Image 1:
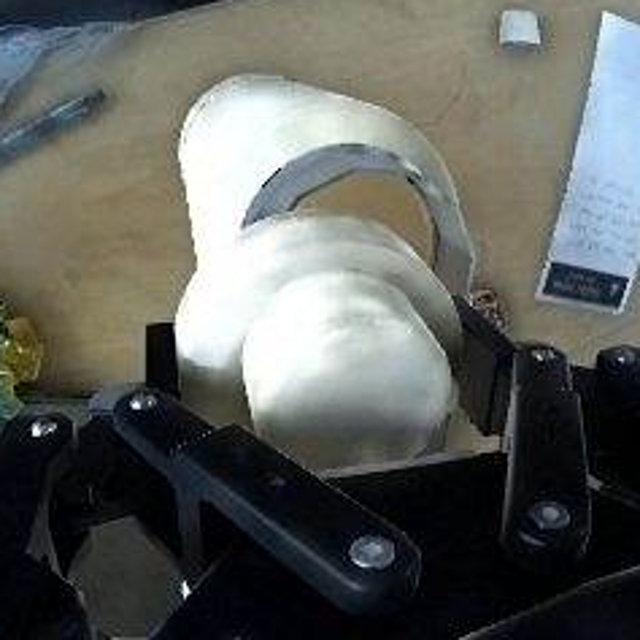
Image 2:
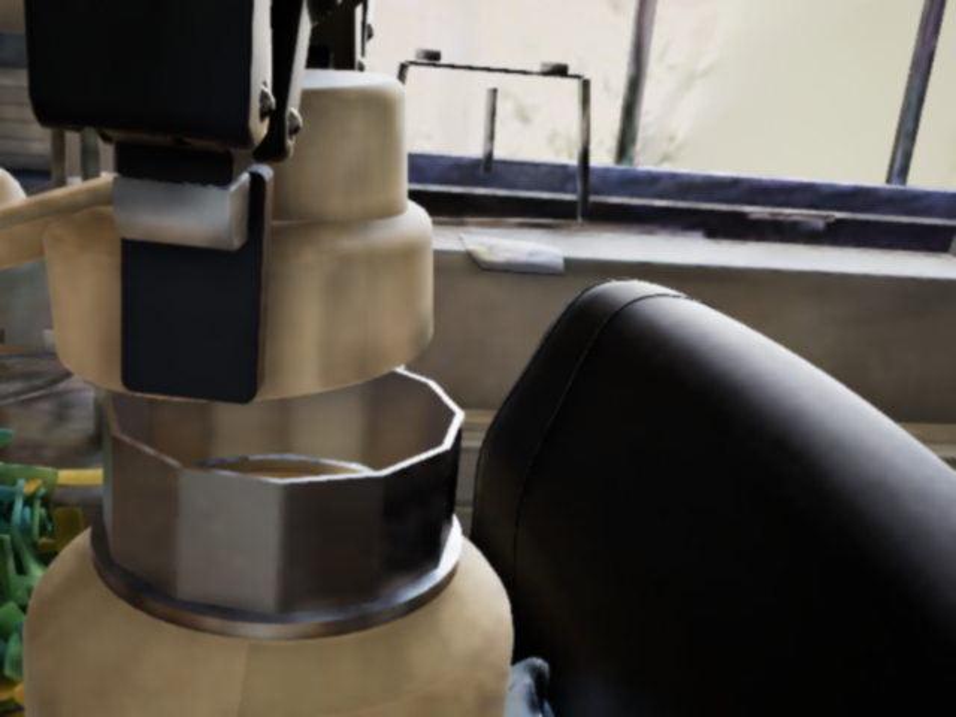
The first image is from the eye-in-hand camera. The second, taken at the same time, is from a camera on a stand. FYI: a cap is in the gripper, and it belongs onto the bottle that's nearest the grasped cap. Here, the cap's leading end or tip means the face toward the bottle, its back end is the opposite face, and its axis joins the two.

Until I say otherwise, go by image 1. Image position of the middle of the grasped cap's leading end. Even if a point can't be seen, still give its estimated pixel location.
(307,333)
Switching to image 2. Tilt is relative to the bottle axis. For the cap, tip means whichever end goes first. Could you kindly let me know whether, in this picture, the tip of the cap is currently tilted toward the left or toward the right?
The tip is tilted toward the right.
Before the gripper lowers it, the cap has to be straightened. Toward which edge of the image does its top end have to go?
Right
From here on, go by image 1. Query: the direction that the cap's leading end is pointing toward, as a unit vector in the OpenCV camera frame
[-0.04, -0.45, 0.89]
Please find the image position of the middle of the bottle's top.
(370,282)
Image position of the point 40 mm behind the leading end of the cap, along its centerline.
(344,427)
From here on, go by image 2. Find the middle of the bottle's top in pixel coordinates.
(287,405)
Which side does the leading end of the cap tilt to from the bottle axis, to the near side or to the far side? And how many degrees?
Near side, 1 deg
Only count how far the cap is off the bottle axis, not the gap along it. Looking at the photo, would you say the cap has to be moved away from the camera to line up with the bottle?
No
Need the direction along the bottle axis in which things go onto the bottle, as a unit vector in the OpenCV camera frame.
[-0.10, 0.94, 0.32]
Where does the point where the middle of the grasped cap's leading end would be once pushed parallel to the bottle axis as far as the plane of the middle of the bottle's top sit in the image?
(249,364)
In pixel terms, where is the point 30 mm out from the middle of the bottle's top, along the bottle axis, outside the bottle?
(295,242)
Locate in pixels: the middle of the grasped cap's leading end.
(250,337)
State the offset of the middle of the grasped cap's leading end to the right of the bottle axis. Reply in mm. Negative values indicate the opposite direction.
-7.2
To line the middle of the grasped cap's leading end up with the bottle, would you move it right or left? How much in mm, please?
Right, 7.2 mm
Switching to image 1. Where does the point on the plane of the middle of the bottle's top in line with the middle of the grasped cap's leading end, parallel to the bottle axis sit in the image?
(303,325)
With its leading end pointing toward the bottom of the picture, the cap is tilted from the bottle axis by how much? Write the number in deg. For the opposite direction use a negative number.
-5
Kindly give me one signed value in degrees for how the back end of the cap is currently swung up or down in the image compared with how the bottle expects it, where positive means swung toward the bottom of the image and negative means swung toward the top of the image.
+5°
